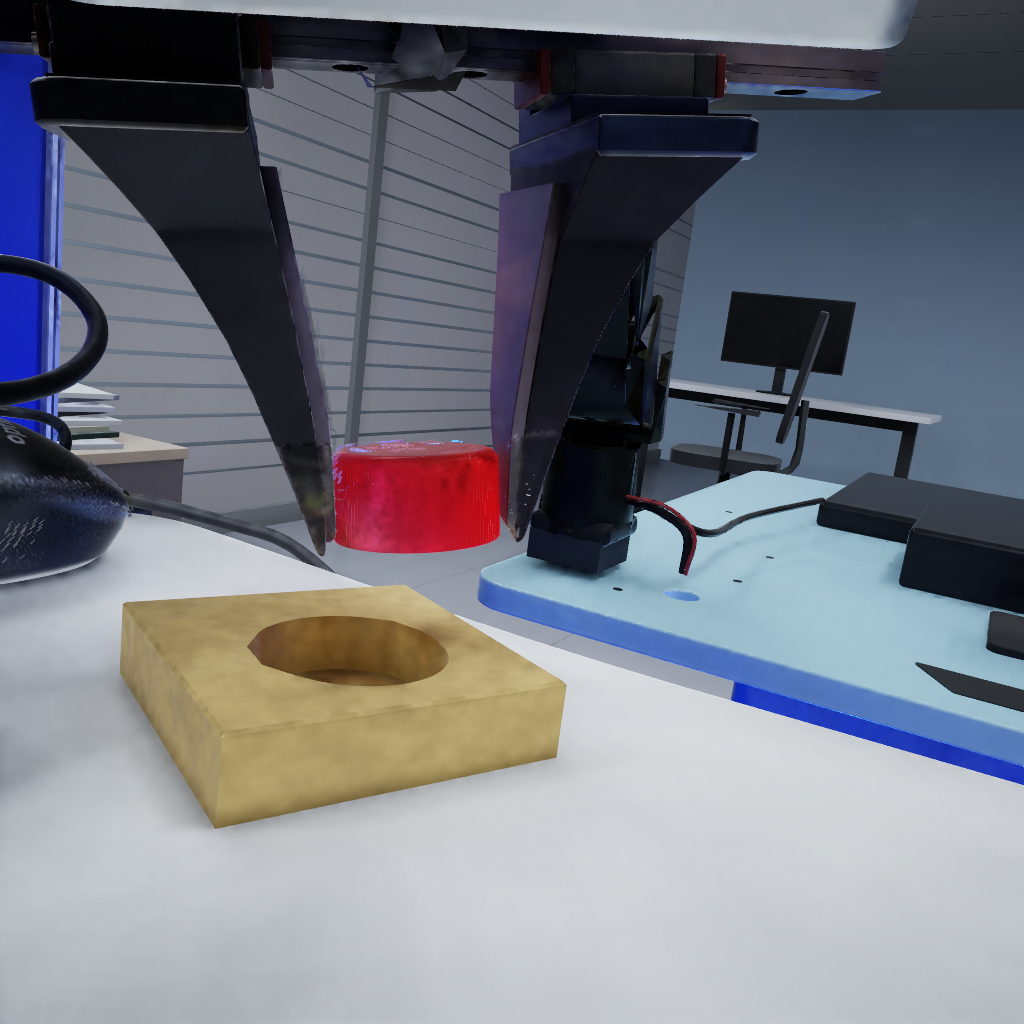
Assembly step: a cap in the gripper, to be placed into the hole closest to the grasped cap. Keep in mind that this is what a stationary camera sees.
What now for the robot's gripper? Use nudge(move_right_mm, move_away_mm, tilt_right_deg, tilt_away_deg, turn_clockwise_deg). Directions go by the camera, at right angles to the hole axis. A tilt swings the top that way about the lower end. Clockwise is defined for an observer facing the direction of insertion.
nudge(-9.6, -13.6, 7, -2, 0)
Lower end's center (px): (413, 541)
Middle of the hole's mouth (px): (351, 647)
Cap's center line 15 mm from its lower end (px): (411, 463)
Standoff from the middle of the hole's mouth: 17 mm
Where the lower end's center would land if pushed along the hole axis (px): (404, 627)
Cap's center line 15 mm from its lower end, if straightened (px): (421, 464)
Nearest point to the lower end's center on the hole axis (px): (360, 553)
